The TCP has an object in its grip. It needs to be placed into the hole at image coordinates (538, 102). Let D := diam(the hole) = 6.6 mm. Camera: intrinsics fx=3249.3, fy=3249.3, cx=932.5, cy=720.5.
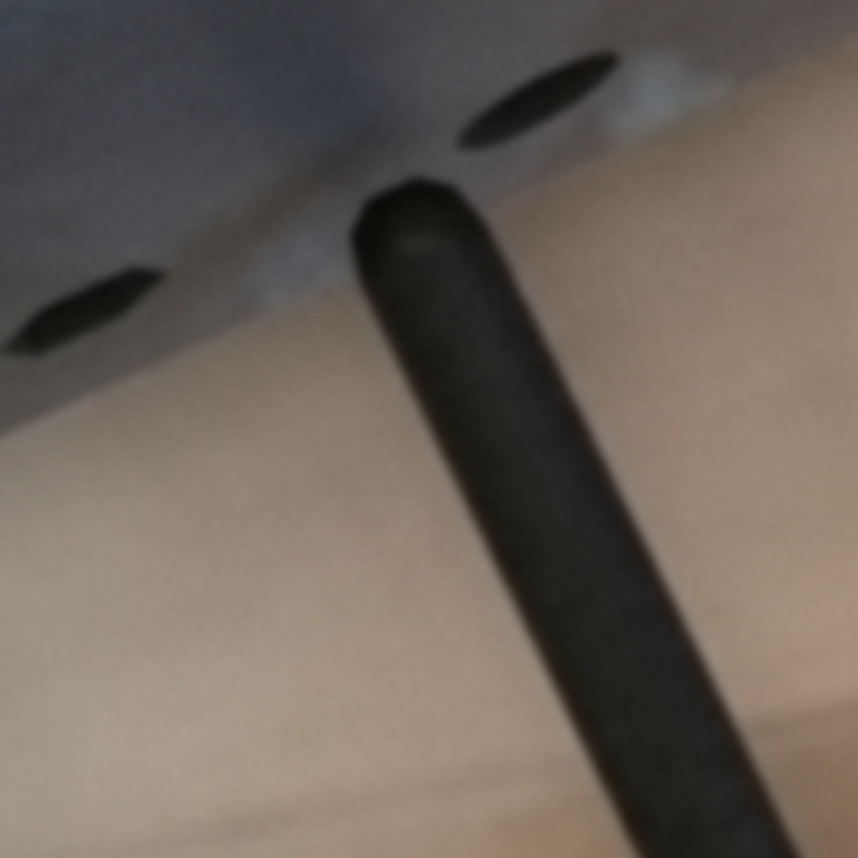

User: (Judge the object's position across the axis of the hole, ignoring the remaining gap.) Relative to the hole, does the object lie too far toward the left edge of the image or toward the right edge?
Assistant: It lies too far toward the left edge.

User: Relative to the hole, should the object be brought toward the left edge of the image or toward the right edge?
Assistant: It should be brought toward the right edge.

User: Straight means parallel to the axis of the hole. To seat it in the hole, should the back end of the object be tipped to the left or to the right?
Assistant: right

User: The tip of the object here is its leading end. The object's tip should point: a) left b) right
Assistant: a

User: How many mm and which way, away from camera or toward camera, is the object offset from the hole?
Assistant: 6.5 mm toward the camera.

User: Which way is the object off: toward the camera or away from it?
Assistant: Toward the camera, 6.5 mm.

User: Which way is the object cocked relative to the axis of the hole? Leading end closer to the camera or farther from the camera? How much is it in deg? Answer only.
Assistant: Closer, 15°

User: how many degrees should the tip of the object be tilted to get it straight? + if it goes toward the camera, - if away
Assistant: -15°

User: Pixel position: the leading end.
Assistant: x=390, y=187

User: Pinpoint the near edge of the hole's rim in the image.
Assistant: x=528, y=80

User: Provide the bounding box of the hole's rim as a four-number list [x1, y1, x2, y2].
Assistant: [456, 52, 618, 150]

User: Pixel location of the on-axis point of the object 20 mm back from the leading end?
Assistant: x=650, y=714

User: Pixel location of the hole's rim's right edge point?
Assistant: x=619, y=56

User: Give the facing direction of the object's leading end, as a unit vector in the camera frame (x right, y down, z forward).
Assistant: [-0.41, -0.88, -0.24]

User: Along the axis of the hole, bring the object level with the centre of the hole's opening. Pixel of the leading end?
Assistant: x=366, y=145

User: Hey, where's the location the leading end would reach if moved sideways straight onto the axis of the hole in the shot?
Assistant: x=560, y=141

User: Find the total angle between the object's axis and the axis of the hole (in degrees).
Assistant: 15°
